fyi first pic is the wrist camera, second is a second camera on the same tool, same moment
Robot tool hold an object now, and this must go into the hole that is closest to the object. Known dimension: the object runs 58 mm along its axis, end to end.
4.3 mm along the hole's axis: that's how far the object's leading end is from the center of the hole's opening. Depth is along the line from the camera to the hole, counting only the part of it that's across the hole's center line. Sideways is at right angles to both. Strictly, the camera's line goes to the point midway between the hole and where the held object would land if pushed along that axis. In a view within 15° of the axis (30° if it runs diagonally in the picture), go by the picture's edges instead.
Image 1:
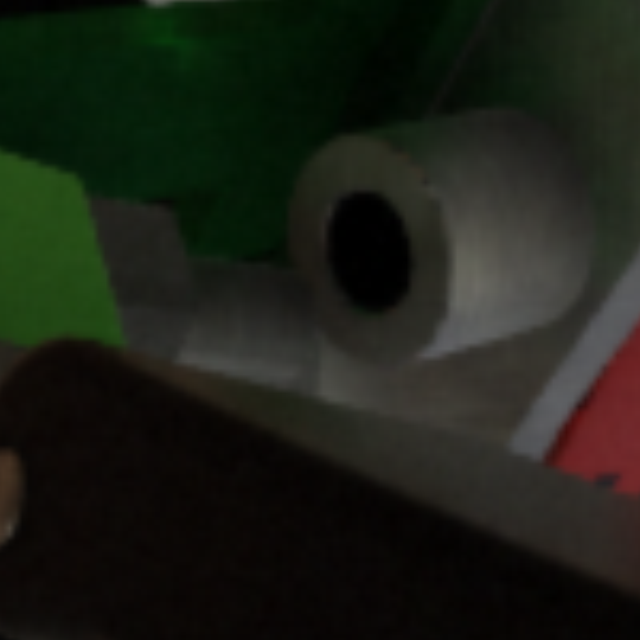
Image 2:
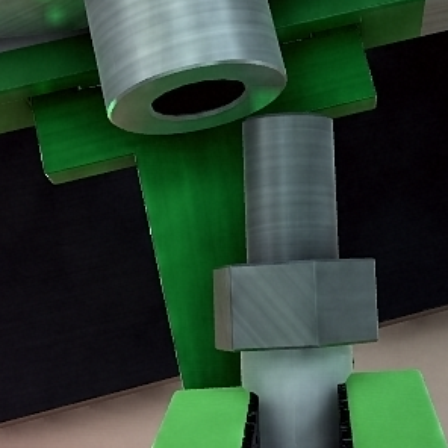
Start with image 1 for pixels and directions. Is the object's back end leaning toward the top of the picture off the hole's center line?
yes
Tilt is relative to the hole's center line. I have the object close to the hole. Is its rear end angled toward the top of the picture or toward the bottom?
Top
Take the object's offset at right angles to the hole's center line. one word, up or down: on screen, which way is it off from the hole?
down
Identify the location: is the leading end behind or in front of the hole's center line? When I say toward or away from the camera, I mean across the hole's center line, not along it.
behind
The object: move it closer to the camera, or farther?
Closer
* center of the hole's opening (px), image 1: [366, 251]
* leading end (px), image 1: [281, 326]
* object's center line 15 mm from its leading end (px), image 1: [139, 308]
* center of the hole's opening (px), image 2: [199, 99]
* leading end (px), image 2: [287, 118]
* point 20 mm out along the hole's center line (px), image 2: [239, 272]
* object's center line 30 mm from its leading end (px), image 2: [298, 392]
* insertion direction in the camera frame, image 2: [-0.26, -0.93, 0.27]
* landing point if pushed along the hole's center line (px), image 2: [278, 82]
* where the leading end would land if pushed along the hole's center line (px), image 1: [320, 317]
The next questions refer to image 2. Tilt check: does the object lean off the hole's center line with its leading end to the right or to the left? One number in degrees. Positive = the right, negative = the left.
11
